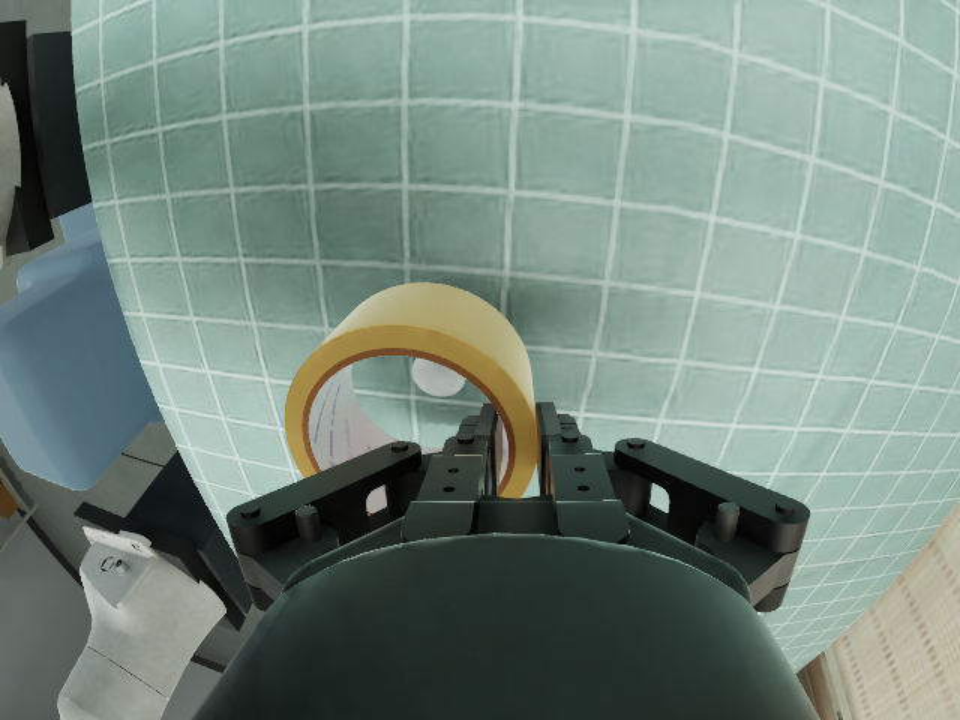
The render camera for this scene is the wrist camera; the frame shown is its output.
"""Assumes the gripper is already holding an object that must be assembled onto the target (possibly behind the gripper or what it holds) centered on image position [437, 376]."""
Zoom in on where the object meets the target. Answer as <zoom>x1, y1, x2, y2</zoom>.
<zoom>300, 230, 580, 510</zoom>
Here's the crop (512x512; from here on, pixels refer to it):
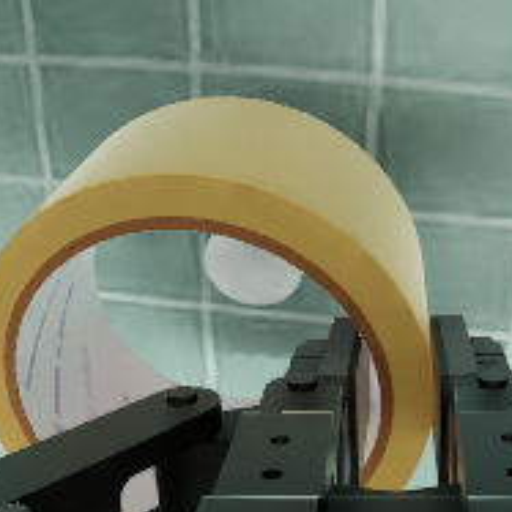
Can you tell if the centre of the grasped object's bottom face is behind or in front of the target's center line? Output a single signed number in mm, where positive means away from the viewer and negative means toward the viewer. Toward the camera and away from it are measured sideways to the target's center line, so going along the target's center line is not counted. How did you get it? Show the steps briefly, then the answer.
Leading end at (234, 279), target at (251, 268)
Gap along the axis ≈ 24.0 mm
Pushed straight on, it lands at (252, 230)
Its miss has a component of 36.1 px toward the viewer
Scale that way ≈ 2.96 px/mm
Offset = 36.1 / 2.96 = 12.2 mm
Answer: -12.2
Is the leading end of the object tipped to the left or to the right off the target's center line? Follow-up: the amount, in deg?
1° left
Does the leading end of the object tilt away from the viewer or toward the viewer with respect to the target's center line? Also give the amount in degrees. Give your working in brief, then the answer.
If it were straight, the object would be seen about 36° from end-on
It's seen about 28° from end-on
Its back end leans 36 - 28 = 8° toward the viewer, so its leading end points away from the viewer
Answer: 8° away
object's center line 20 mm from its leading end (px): (220, 317)
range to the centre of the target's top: 23.9 cm
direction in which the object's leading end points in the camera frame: [0.06, -0.40, 0.91]
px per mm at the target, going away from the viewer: 2.9
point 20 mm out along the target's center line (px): (236, 310)
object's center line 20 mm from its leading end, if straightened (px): (216, 326)
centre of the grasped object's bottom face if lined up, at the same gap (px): (233, 318)
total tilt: 8°
